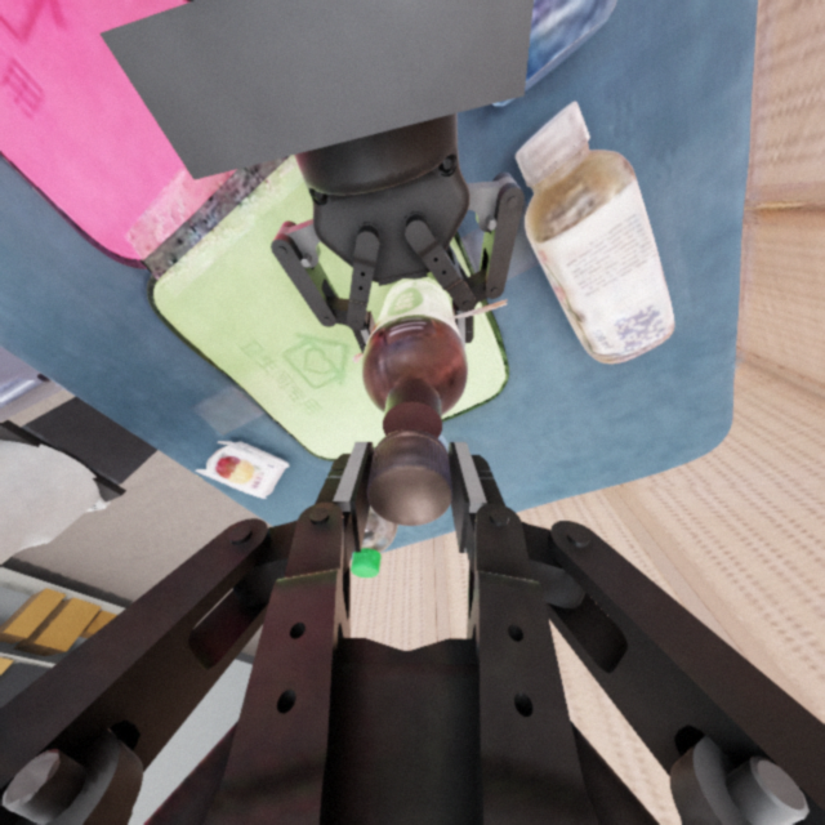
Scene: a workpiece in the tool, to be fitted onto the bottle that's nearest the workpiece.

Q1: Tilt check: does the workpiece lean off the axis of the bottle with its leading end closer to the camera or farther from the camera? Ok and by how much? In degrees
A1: farther, 7°
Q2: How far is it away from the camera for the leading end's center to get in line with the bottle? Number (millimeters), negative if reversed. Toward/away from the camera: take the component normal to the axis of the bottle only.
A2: -7.0
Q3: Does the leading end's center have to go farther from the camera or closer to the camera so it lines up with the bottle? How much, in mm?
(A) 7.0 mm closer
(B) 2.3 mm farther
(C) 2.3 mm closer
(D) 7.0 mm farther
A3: A
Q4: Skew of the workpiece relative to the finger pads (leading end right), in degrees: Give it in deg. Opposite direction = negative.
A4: 0
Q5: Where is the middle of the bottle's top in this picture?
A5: (412, 427)
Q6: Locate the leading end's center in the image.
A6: (410, 459)
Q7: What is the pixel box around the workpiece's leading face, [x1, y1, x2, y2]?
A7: [373, 428, 448, 487]
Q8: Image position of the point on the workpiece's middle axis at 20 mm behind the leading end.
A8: (409, 493)
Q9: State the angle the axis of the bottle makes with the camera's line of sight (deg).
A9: 39°
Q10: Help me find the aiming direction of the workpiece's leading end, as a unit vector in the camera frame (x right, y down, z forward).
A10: [0.01, -0.49, 0.87]
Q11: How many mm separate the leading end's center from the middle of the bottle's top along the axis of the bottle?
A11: 13.8 mm
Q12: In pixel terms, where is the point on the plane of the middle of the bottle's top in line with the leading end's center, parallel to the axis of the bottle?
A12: (411, 438)
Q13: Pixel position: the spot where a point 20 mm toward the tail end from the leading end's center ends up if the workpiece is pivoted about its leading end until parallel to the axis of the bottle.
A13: (409, 497)
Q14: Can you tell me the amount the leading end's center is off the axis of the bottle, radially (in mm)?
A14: 7.0 mm
